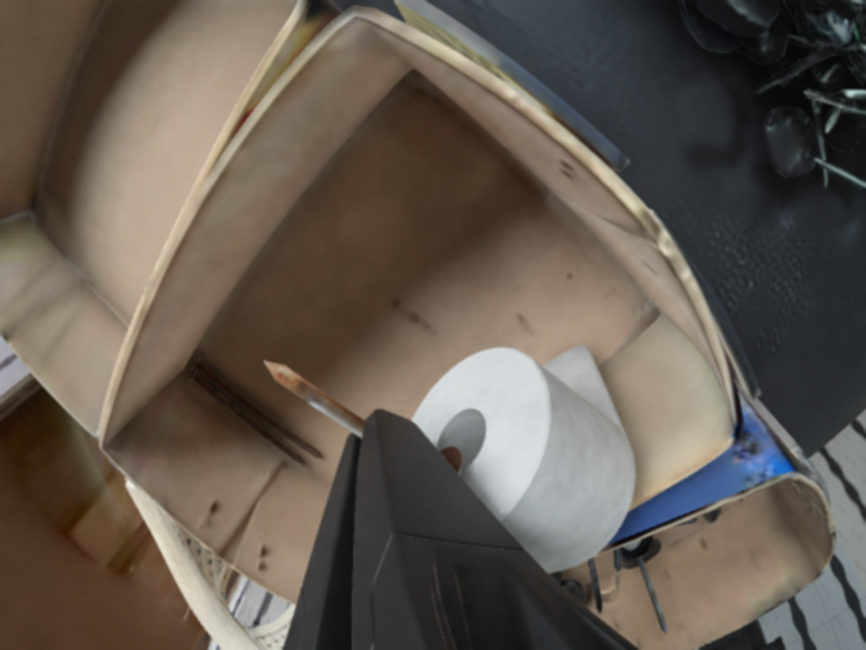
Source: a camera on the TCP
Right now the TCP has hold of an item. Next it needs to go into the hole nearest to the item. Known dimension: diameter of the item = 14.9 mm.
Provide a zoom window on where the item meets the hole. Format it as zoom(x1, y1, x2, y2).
zoom(200, 270, 560, 630)
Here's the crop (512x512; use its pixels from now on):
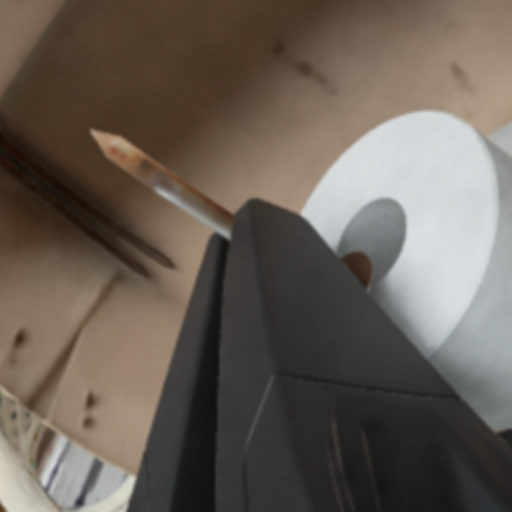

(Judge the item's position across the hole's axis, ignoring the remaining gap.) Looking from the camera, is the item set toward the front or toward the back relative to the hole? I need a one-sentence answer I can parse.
It is set toward the front.

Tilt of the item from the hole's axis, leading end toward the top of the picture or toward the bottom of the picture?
Down

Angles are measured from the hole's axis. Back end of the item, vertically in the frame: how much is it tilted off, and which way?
6°, up

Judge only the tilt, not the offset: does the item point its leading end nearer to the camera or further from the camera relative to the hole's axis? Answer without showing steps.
Nearer
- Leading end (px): (345, 298)
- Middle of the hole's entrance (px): (369, 243)
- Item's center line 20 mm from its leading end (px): (238, 232)
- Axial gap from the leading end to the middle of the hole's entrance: 2.9 mm
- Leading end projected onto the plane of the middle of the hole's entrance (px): (358, 303)
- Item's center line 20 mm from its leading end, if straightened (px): (238, 250)
